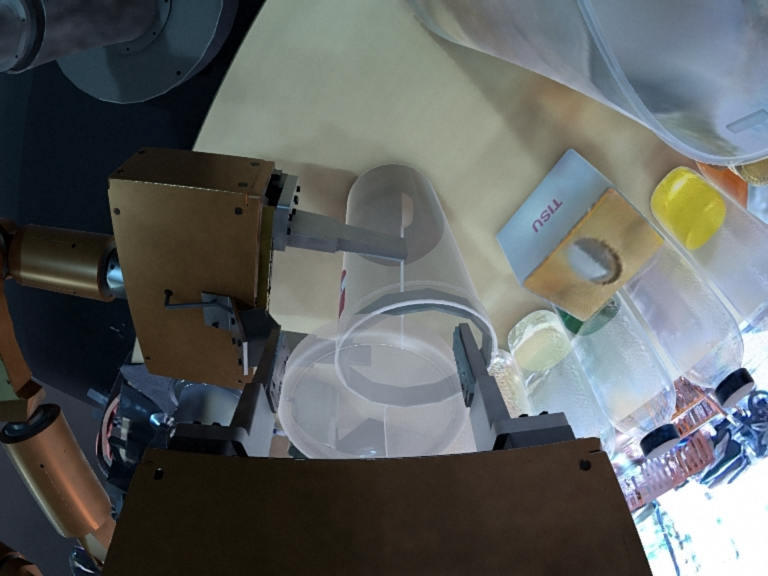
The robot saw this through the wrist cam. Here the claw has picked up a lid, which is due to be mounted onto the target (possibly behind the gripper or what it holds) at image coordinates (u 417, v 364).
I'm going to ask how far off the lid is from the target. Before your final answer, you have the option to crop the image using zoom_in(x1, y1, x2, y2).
zoom_in(140, 146, 570, 576)
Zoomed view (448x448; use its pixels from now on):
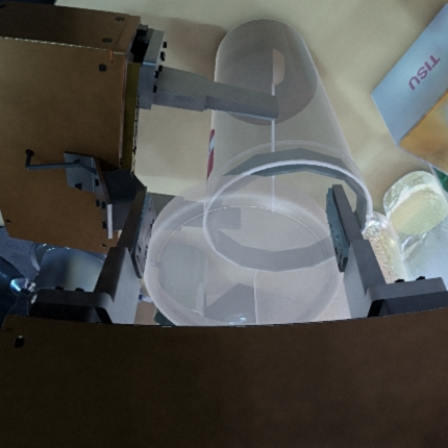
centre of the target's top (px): [289, 227]
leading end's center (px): [242, 259]
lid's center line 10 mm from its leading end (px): [243, 271]
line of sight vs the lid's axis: 38°
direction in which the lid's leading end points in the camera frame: [-0.03, -0.39, 0.92]
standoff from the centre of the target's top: 20.8 mm
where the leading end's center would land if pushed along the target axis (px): [241, 227]
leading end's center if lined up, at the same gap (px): [293, 258]
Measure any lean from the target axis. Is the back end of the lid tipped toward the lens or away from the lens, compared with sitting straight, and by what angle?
Toward the lens, 17°
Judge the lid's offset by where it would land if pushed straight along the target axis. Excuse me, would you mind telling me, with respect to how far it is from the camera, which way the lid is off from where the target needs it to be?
Too near the camera
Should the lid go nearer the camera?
No
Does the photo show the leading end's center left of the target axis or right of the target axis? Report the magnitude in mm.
26.0 mm left
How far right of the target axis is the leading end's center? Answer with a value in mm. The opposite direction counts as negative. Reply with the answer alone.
-26.0
